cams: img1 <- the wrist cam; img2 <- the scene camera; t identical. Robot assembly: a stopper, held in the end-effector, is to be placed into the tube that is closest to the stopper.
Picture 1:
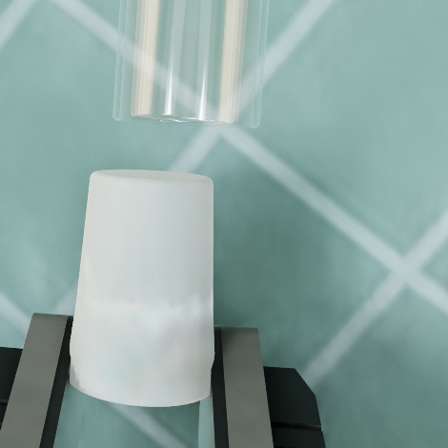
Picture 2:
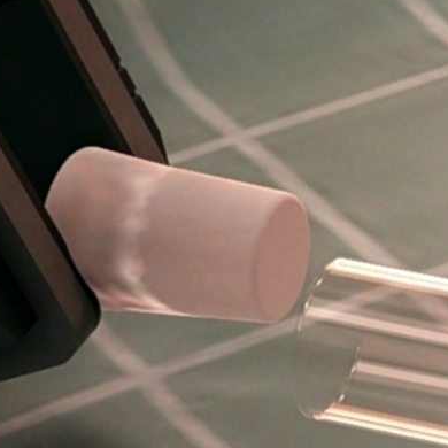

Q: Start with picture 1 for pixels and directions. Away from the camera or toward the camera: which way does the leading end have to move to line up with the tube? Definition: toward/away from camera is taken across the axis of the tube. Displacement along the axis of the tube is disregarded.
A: away

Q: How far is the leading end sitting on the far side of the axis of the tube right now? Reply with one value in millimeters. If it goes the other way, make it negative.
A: -7.3

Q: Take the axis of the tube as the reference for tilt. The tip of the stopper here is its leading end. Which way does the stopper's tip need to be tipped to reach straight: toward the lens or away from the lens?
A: Away from the lens, by 2°.
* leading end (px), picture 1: (151, 174)
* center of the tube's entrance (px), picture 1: (184, 122)
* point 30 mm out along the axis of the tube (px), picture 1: (169, 337)
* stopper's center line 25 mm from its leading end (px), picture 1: (140, 360)
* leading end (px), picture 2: (283, 258)
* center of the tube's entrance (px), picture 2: (326, 337)
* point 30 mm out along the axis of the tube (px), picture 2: (103, 292)
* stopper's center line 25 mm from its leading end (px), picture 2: (98, 230)
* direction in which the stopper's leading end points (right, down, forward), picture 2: [0.93, 0.14, -0.33]
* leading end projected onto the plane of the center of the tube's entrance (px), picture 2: (336, 269)
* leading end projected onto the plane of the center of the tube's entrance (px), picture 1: (155, 120)
